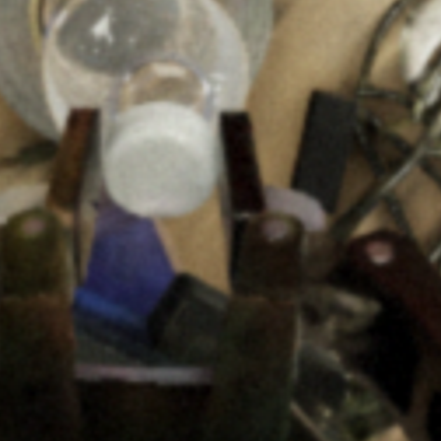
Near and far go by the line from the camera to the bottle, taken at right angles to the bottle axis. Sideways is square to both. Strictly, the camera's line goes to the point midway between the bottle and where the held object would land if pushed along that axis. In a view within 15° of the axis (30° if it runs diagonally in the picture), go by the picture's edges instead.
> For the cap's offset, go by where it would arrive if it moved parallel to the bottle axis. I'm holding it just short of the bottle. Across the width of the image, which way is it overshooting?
To the left.

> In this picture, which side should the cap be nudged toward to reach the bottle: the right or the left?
It should be nudged toward the right.

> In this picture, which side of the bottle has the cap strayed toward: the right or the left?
It has strayed toward the left.

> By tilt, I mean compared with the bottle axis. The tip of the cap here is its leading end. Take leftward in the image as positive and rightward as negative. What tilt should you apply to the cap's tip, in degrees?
16°

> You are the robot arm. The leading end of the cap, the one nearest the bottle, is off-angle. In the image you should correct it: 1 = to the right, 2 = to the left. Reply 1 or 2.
2

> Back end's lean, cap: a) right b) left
b

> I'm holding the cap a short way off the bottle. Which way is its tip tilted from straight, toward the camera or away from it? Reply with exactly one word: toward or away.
toward

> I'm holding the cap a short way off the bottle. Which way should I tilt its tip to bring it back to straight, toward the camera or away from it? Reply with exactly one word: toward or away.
away

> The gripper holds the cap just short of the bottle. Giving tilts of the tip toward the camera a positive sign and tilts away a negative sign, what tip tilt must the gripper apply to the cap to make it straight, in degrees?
-20°
